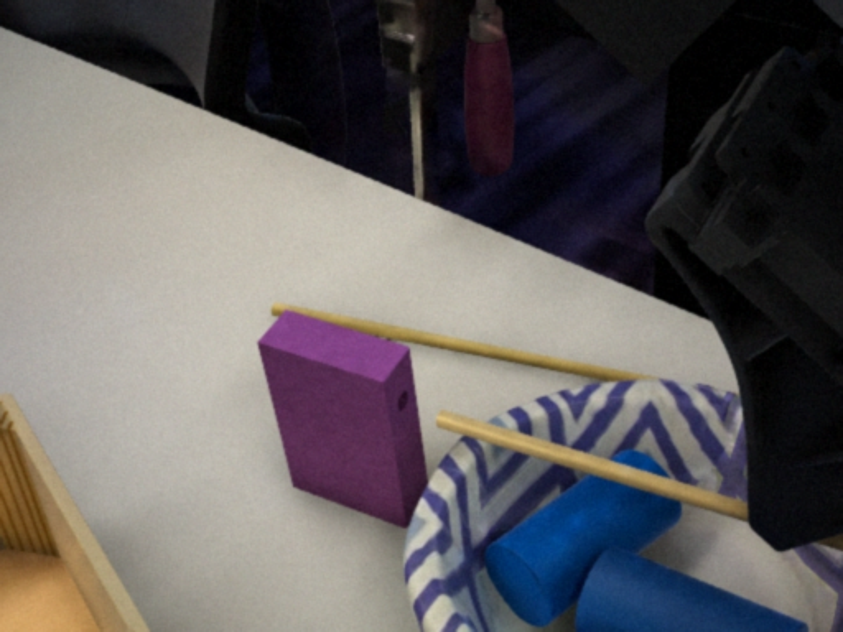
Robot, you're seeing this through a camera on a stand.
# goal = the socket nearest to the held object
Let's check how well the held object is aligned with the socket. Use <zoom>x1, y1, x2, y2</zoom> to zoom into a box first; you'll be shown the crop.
<zoom>330, 340, 500, 510</zoom>
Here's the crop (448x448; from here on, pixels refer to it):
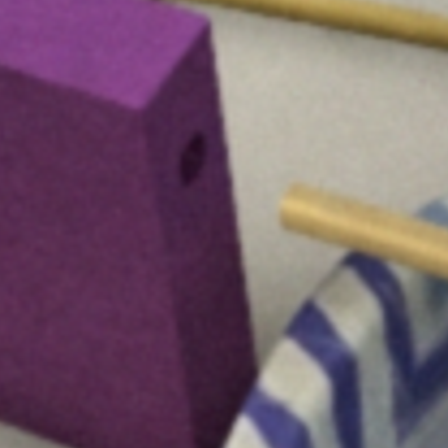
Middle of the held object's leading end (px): (288, 204)
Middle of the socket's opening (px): (192, 159)
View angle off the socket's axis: 66°
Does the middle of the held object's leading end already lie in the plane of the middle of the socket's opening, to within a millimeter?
No
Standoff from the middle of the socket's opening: 15.5 mm
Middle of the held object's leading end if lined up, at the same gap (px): (305, 196)
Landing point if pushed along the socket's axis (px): (173, 166)
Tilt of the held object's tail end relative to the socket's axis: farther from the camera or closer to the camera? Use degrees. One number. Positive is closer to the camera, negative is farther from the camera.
-1
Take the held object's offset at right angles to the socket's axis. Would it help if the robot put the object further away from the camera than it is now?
Yes
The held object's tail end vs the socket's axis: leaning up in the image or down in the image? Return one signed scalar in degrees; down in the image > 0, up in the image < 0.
-1
